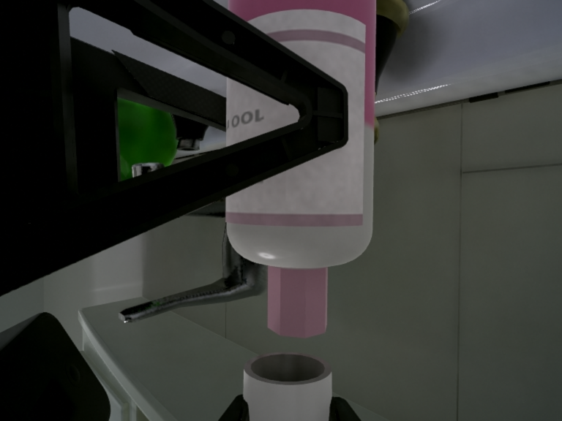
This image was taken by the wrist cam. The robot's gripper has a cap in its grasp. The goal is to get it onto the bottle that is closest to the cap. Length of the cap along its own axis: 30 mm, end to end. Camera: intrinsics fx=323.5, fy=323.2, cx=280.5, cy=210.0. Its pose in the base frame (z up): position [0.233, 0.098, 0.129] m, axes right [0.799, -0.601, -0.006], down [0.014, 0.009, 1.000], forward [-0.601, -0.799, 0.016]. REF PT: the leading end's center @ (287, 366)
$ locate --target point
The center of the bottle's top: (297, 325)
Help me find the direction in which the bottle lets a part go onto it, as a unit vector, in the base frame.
[0.00, 0.00, -1.00]

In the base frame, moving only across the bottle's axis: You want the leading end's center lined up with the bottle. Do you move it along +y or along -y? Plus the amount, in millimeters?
11.3 mm -y

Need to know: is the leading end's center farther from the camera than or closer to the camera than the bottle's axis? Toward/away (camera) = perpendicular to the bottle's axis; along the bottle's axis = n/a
closer

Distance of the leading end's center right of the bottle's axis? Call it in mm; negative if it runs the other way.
-2.9

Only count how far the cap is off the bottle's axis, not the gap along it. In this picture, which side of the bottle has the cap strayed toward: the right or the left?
It has strayed toward the left.

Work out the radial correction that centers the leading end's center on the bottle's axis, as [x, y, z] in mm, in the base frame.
[-4.3, -11.3, 0.0]

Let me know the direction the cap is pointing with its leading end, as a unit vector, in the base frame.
[-0.07, -0.10, -0.99]

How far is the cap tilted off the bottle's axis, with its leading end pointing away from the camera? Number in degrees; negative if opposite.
7

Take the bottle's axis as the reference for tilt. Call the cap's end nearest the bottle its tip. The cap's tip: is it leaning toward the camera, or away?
away

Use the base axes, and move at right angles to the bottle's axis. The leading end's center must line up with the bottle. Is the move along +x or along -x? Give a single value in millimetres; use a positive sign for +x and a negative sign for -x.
-4.3
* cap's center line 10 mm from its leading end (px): (287, 405)
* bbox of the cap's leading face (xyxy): [243, 352, 331, 385]
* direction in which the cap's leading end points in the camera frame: [0.01, -0.99, 0.11]
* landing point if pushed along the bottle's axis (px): (287, 341)
